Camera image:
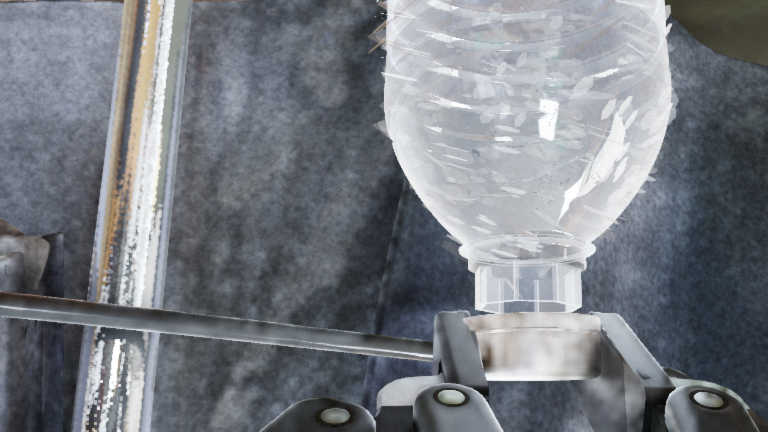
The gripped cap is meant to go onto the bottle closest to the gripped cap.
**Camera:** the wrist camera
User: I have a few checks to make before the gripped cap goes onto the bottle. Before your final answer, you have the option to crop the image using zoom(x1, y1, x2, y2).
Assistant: zoom(420, 192, 660, 432)
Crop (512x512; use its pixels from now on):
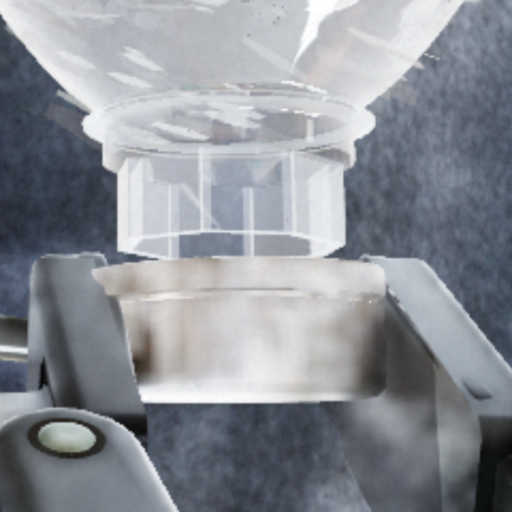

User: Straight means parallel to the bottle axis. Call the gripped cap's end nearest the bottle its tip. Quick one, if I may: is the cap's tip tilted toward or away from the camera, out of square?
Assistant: Toward

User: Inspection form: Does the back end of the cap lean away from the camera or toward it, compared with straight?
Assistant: The back end leans 2° away from the camera.

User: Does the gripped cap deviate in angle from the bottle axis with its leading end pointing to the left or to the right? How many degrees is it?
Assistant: 1° left

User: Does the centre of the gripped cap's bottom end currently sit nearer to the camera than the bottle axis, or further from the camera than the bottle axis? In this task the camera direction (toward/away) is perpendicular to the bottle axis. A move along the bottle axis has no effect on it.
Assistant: nearer

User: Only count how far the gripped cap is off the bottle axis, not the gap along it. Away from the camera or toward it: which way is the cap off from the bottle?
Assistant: toward
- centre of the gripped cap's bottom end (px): (232, 272)
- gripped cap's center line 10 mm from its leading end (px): (236, 377)
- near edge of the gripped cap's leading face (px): (232, 256)
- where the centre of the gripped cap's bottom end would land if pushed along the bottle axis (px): (231, 236)
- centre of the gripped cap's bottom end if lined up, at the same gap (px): (229, 282)
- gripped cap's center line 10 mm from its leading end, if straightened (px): (234, 377)
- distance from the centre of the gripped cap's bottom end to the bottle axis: 0.0070 m
